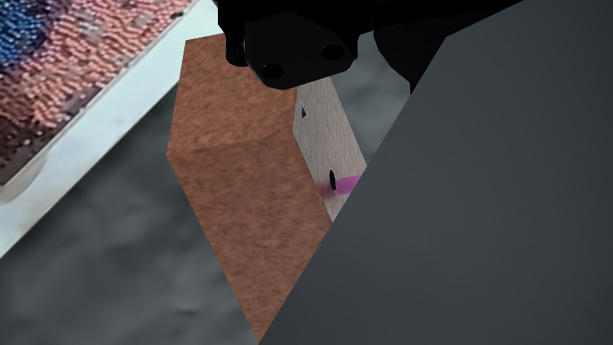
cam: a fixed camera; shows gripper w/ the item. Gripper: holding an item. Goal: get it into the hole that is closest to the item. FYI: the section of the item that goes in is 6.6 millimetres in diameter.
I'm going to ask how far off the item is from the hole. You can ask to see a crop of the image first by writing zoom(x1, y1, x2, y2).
zoom(280, 130, 380, 230)
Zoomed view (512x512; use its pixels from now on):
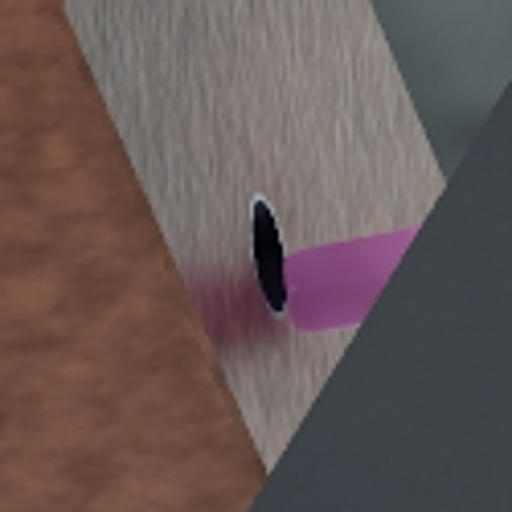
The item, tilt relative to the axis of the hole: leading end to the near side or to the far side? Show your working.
If it were straight, the item would be seen about 75° from end-on
It's seen about 80° from end-on
Its tail end leans 80 - 75 = 5° to the far side, so its leading end points to the near side
So: near side
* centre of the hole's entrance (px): (269, 256)
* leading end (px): (292, 294)
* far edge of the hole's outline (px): (283, 254)
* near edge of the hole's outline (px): (254, 258)
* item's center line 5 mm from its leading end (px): (370, 280)
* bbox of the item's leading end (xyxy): [282, 252, 303, 336]
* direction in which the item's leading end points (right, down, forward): [-0.97, 0.18, 0.18]
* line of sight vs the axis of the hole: 75°
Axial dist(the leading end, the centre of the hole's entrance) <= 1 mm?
yes
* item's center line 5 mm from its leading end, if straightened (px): (368, 281)
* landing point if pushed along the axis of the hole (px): (280, 296)
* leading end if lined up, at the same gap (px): (281, 254)
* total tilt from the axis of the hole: 5°
